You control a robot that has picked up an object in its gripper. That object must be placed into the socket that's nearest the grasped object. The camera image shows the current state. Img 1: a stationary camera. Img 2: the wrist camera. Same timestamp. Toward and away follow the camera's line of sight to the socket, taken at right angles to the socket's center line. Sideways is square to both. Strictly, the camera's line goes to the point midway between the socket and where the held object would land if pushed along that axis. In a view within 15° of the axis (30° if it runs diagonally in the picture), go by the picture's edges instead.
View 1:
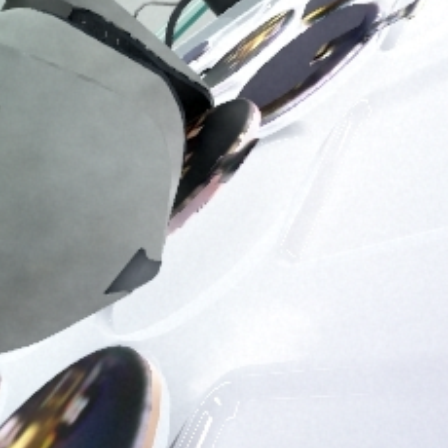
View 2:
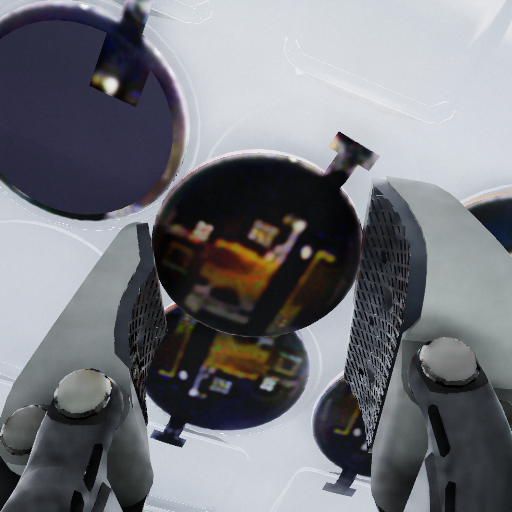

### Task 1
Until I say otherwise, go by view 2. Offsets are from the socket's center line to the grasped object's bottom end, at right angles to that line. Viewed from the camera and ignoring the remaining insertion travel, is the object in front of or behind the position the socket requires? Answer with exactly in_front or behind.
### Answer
behind
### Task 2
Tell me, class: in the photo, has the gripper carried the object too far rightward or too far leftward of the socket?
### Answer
It has carried it too far leftward.
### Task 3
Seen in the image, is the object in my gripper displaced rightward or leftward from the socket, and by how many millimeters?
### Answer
Leftward, 11.9 mm
